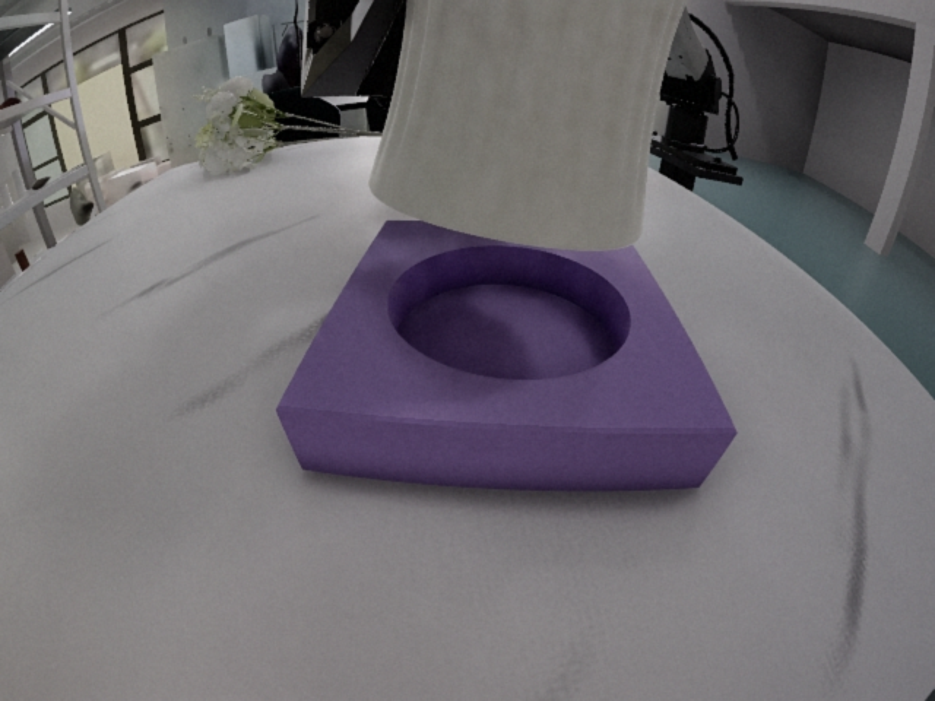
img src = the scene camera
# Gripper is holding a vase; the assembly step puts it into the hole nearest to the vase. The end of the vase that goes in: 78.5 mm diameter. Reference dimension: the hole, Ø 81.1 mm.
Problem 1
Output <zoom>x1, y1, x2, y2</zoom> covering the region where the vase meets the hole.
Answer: <zoom>240, 0, 820, 580</zoom>
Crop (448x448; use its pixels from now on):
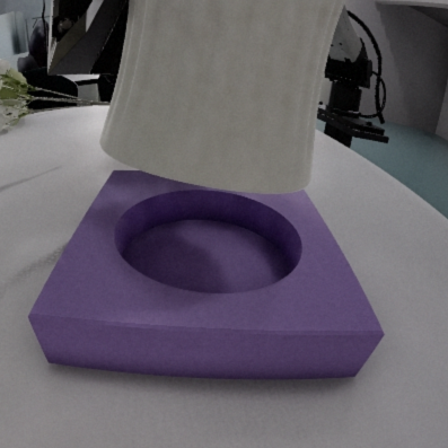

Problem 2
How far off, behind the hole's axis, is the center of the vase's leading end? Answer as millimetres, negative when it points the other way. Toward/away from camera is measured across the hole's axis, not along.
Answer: -2.1

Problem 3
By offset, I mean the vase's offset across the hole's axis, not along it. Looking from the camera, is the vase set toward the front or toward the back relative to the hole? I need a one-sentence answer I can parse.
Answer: It is set toward the front.

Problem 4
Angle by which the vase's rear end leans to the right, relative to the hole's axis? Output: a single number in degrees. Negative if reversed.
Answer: 6.4

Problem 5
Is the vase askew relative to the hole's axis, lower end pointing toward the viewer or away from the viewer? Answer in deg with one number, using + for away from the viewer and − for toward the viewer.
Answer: -3.1

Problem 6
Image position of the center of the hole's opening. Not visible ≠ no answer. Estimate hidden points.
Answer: (209, 228)

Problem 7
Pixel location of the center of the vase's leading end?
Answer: (206, 151)

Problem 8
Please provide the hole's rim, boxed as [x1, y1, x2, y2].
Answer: [114, 190, 302, 293]

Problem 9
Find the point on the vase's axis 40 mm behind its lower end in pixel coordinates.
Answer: (225, 46)

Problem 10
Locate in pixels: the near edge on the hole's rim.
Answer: (204, 292)

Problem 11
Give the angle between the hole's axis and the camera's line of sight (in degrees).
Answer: 59.1°

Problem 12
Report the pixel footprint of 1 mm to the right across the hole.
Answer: 2.3

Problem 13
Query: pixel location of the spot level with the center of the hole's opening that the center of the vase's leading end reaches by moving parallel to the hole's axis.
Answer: (201, 230)

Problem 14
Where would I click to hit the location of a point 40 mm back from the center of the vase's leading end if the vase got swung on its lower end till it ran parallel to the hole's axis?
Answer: (212, 44)

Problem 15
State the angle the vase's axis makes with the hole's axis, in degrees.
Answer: 7.1°
